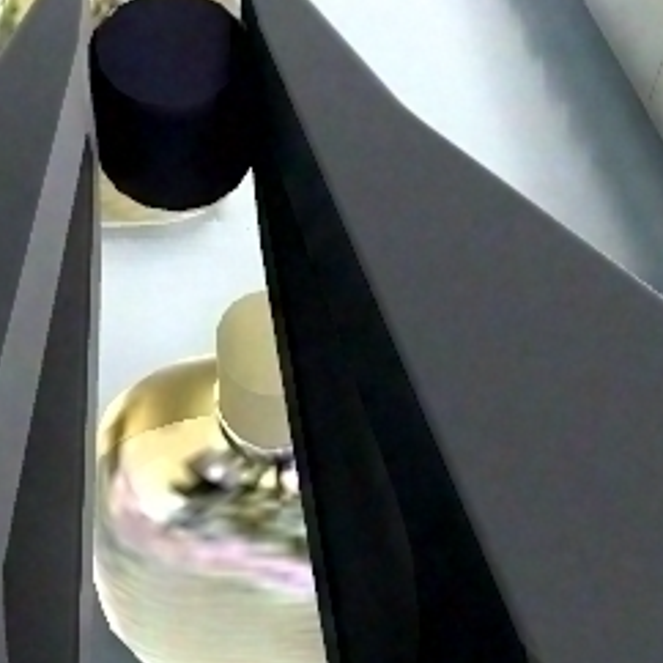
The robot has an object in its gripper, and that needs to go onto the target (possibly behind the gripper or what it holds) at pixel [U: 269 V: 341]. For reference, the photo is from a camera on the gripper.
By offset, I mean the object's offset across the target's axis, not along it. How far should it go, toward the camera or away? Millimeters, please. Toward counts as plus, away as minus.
+2.3 mm

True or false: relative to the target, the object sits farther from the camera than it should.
True

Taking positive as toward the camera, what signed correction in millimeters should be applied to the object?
+2.3 mm

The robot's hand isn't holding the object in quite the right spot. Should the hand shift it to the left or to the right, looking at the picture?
It should shift it to the right.

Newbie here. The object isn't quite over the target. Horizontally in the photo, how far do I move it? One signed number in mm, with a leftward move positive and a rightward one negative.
-8.8 mm

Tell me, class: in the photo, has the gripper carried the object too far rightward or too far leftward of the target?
It has carried it too far leftward.
